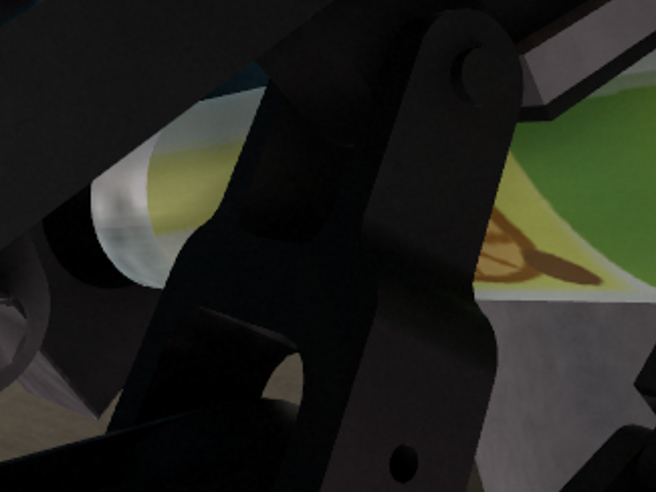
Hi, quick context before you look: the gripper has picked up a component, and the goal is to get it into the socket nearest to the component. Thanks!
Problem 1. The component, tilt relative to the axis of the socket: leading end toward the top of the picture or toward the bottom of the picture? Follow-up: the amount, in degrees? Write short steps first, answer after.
Leading end at [157, 199]
50 mm back along its center line: [327, 181]
If it were straight, that would be at [315, 199]
The difference has a component of 17.5 px toward the top of the picture
At about 6.0 px/mm, that's 17.5 / 6.0 = 2.9 mm
Its rear end leans asin(2.9 / 50) = 3° that way, so its leading end points toward the bottom of the picture
Answer: Down, 3 deg
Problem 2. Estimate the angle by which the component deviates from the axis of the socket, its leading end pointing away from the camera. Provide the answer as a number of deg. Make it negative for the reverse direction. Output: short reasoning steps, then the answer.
If it were straight, the component would be seen about 33° from end-on
It's seen about 36° from end-on
Its rear end leans 36 - 33 = 3° further from the camera, so its leading end points nearer to the camera
Answer: -3
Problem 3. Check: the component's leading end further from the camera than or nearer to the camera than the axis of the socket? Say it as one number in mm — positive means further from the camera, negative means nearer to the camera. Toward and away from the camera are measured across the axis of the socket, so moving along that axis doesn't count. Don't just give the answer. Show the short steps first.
Leading end at [157, 199], socket at [116, 201]
Gap along the axis ≈ 11.2 mm
Pushed straight in, it lands at [130, 199]
Its miss has a component of 13.5 px further from the camera
Scale that way ≈ 3.91 px/mm
Offset = 13.5 / 3.91 = 3.5 mm
Answer: +3.5
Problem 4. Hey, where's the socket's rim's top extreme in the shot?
[118, 117]
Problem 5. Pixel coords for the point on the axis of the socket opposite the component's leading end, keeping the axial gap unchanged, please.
[143, 201]
